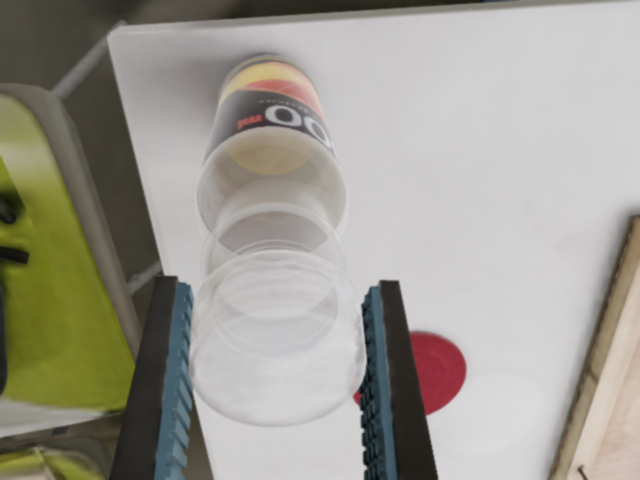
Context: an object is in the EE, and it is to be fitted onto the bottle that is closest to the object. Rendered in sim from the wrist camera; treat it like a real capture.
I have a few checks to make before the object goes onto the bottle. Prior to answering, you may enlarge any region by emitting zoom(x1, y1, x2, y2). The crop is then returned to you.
zoom(170, 190, 420, 440)
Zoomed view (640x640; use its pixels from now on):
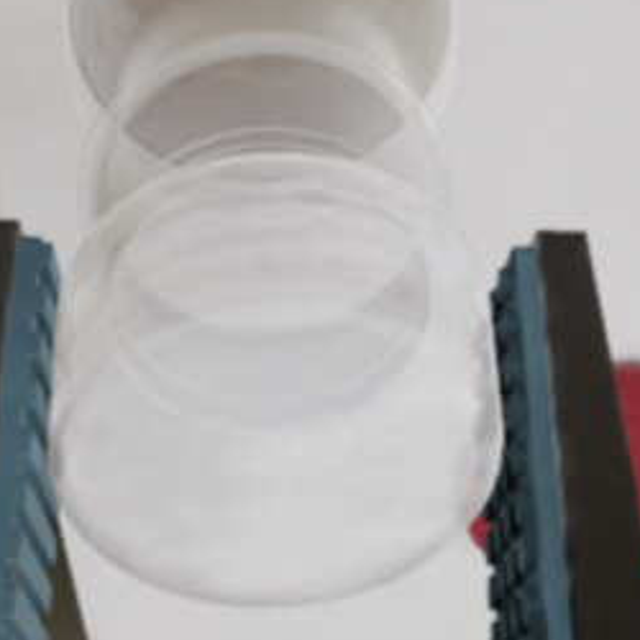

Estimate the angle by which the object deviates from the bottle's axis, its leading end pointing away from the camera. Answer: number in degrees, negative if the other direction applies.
-5.1

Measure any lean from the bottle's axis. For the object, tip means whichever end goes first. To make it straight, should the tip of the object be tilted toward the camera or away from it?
The tip should be tilted 5.1° away from the camera.

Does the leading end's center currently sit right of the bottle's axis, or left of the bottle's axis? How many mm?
right, 0.4 mm

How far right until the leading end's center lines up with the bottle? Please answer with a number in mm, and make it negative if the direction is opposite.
-0.4

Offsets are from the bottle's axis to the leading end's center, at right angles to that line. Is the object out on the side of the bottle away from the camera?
Yes

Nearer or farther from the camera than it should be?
farther

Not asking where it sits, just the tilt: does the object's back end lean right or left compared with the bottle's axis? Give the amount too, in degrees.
right, 0.4°

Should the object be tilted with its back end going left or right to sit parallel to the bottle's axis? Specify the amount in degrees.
left, 0.4°
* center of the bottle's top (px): (270, 288)
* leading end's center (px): (275, 316)
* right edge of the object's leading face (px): (486, 309)
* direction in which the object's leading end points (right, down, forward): [-0.09, -0.58, 0.81]
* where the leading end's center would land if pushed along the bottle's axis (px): (274, 293)
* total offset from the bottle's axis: 0.7 mm
